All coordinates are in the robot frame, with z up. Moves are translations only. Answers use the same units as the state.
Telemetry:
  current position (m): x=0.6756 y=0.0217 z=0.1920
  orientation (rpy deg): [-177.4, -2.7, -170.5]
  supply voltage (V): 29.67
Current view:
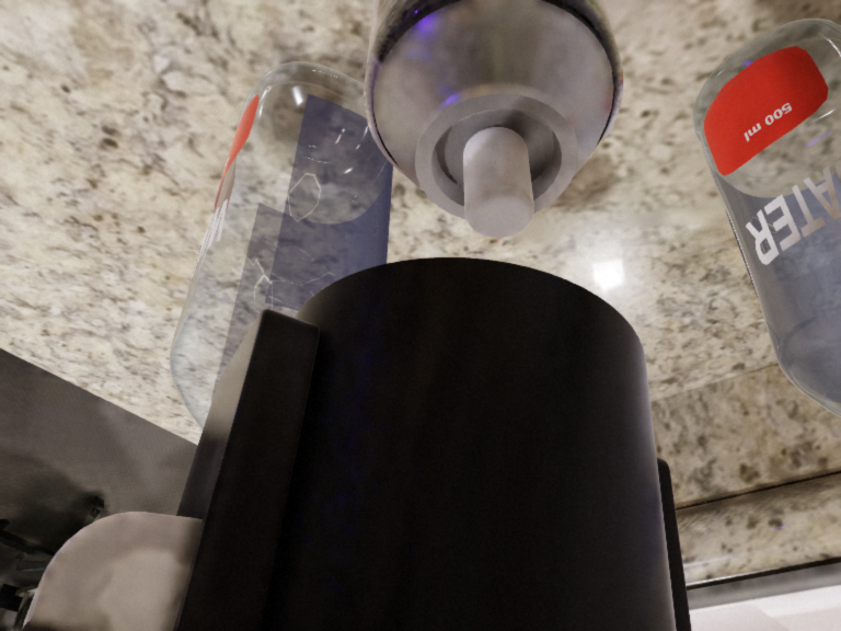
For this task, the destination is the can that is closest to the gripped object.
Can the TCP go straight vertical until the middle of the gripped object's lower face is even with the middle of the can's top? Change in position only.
x=0.0000 y=0.0000 z=-0.0311
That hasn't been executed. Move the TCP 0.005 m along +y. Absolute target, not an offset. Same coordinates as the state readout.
x=0.6756 y=0.0267 z=0.1920
